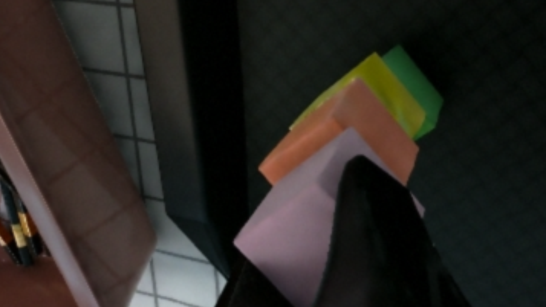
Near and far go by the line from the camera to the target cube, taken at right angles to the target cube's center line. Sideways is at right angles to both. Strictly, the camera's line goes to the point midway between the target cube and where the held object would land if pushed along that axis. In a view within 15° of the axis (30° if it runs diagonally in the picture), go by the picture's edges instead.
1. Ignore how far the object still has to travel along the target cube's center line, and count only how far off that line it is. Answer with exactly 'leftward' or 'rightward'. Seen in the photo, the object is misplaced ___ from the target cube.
rightward
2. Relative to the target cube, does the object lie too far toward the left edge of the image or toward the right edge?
It lies too far toward the right edge.
